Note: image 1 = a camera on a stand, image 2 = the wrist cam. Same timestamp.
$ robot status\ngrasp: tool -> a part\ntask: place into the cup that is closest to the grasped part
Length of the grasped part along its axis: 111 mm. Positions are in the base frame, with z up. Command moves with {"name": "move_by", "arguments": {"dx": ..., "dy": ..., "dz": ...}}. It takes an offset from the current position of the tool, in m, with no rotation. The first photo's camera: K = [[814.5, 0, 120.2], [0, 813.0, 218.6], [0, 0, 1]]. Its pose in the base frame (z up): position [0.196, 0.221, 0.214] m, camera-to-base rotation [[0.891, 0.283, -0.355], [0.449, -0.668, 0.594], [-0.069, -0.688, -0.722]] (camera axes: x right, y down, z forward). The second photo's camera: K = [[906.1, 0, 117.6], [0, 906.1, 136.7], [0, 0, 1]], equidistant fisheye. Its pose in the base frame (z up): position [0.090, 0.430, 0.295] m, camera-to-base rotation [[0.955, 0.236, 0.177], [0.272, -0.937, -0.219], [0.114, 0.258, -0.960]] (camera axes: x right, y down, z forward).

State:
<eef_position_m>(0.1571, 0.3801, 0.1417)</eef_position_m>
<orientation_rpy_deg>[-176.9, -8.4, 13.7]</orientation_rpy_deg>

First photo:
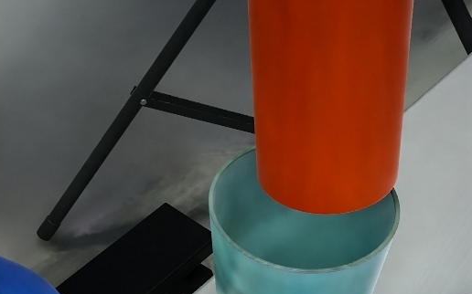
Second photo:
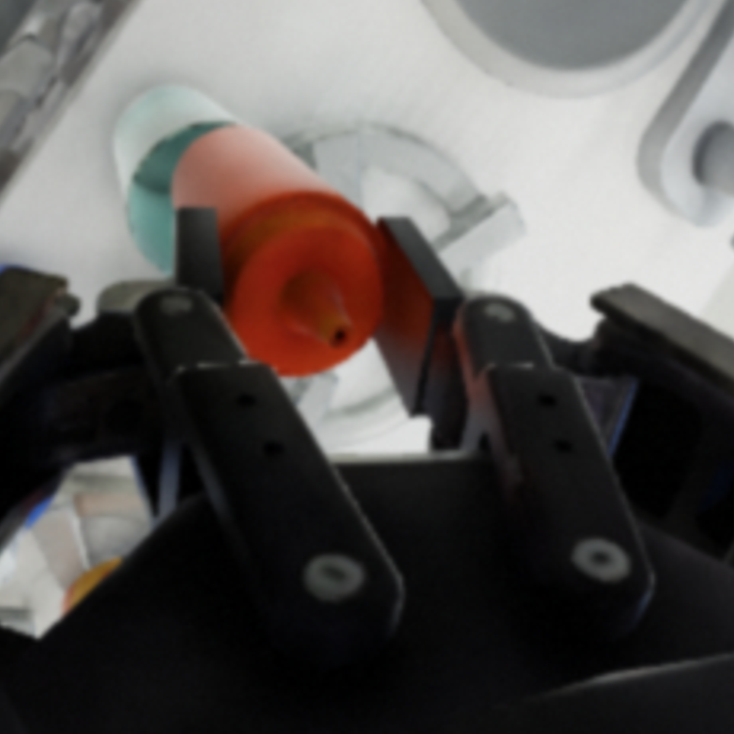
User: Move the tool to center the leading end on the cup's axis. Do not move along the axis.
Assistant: {"name": "move_by", "arguments": {"dx": -0.0033, "dy": -0.0071, "dz": 0.0000}}
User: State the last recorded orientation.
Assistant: [-176.9, -8.4, 13.7]
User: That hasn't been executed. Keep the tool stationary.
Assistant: {"name": "move_by", "arguments": {"dx": 0.0000, "dy": 0.0000, "dz": 0.0000}}
